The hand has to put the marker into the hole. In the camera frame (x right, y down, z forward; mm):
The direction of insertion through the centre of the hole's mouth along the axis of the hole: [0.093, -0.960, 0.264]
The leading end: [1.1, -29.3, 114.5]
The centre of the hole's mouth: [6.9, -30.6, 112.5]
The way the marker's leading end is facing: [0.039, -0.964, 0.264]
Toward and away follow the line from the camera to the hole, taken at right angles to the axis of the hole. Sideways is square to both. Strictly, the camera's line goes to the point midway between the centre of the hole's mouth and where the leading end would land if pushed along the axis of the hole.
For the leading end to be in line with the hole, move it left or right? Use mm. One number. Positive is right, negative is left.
5.7

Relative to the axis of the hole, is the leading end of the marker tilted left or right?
Left

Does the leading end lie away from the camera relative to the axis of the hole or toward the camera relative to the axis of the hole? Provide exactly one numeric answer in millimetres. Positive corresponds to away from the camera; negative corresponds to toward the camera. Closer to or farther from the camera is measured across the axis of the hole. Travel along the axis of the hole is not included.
2.4
